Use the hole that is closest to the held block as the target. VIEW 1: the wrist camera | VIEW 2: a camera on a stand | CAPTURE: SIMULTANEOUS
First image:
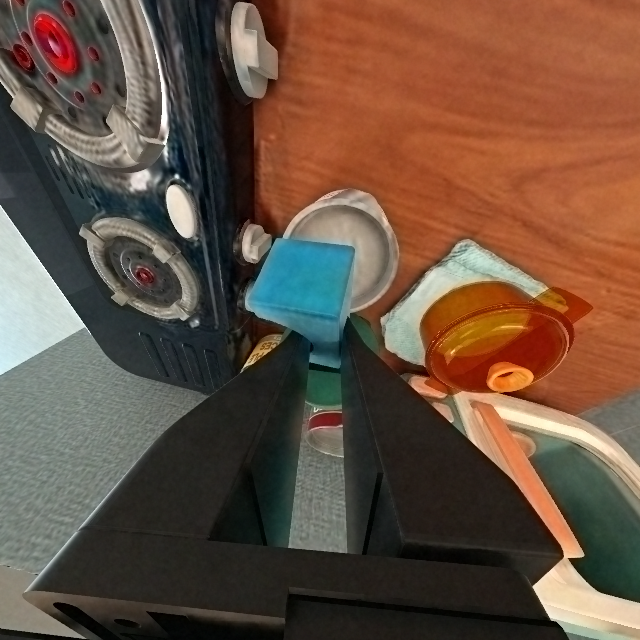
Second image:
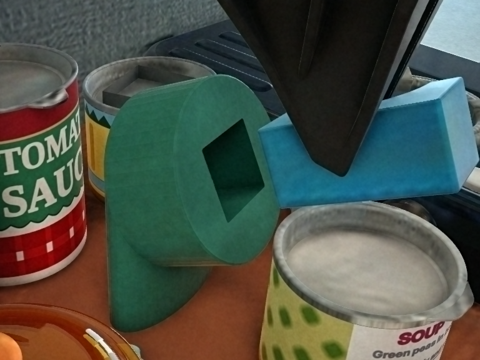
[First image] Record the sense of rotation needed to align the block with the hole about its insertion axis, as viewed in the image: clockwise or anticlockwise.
anticlockwise
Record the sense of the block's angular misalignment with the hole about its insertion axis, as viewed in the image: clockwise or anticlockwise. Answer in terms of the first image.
clockwise
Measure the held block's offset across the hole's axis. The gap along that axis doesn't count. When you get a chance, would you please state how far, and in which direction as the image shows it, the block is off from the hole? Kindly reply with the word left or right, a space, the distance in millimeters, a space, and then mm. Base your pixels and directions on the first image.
left 3.4 mm
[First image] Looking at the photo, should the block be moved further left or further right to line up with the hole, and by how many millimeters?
Further right, 3.4 mm
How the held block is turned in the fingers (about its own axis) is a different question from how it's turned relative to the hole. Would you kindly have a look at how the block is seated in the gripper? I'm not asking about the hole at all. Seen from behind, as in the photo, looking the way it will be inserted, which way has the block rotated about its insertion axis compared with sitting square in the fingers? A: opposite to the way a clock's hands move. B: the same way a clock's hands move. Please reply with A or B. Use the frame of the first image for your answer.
B
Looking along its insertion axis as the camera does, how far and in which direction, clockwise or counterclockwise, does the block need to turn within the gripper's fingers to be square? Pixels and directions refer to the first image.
It needs to turn 11° counterclockwise in the fingers.
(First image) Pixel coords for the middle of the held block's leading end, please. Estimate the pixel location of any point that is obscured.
x=319, y=340
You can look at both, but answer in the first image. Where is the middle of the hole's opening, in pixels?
x=327, y=350
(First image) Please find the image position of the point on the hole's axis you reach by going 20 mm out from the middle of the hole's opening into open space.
x=325, y=339
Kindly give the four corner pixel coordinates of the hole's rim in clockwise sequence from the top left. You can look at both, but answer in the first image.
x=309, y=329, x=351, y=333, x=347, y=374, x=301, y=368
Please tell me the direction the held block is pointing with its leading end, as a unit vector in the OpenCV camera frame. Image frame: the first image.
[0.09, 0.45, 0.89]
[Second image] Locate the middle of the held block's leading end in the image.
x=286, y=156
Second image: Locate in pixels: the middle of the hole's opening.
x=235, y=169
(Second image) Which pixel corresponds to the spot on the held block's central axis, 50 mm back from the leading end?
x=421, y=137
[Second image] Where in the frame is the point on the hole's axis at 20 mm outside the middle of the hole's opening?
x=281, y=163
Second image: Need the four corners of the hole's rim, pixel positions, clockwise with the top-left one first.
x=201, y=149, x=242, y=117, x=265, y=186, x=227, y=223
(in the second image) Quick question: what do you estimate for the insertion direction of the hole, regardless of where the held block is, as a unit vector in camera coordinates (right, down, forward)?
[-0.83, 0.09, 0.55]
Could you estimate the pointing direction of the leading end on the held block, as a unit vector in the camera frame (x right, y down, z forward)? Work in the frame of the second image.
[-0.82, 0.10, 0.56]
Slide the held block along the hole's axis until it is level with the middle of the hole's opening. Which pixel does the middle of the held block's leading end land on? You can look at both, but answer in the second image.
x=238, y=162
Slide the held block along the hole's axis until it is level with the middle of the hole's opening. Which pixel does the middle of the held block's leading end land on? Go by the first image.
x=322, y=351
